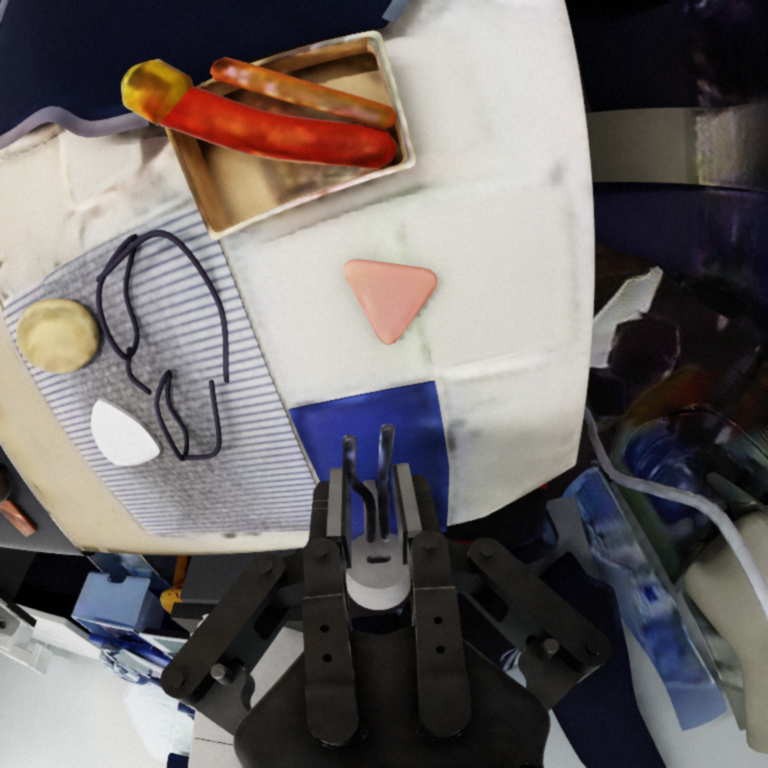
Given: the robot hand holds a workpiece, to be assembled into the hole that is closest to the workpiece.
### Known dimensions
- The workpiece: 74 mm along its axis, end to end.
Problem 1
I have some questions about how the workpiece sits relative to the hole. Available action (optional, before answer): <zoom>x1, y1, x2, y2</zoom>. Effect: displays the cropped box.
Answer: <zoom>320, 470, 430, 580</zoom>
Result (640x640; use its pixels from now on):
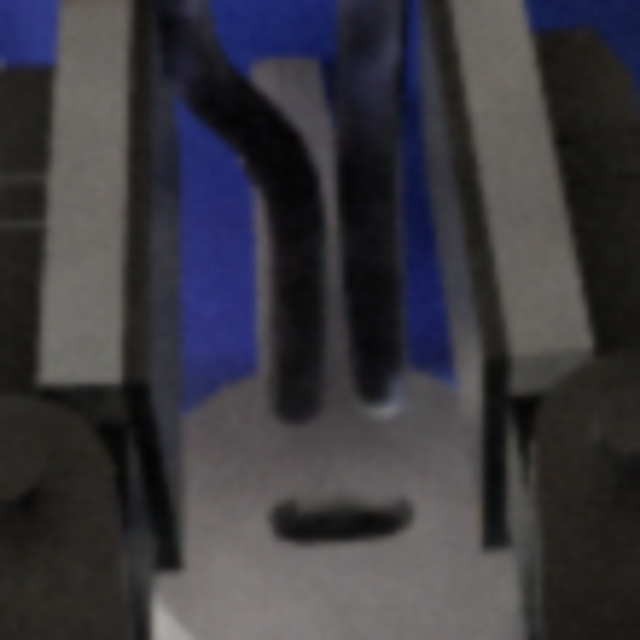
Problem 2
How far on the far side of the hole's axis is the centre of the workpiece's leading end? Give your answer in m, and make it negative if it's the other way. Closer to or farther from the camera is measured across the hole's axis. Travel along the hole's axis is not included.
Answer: 0.003
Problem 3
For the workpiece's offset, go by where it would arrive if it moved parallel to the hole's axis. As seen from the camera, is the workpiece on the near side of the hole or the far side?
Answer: far
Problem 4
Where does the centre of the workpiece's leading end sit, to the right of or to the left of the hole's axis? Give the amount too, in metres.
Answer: 0.000 m
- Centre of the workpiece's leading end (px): (339, 411)
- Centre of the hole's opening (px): (340, 517)
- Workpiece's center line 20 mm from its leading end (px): (337, 271)
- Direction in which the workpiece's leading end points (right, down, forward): [0.00, 0.85, 0.53]
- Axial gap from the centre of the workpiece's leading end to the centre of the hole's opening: 0.013 m
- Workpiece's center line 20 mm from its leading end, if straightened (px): (339, 272)
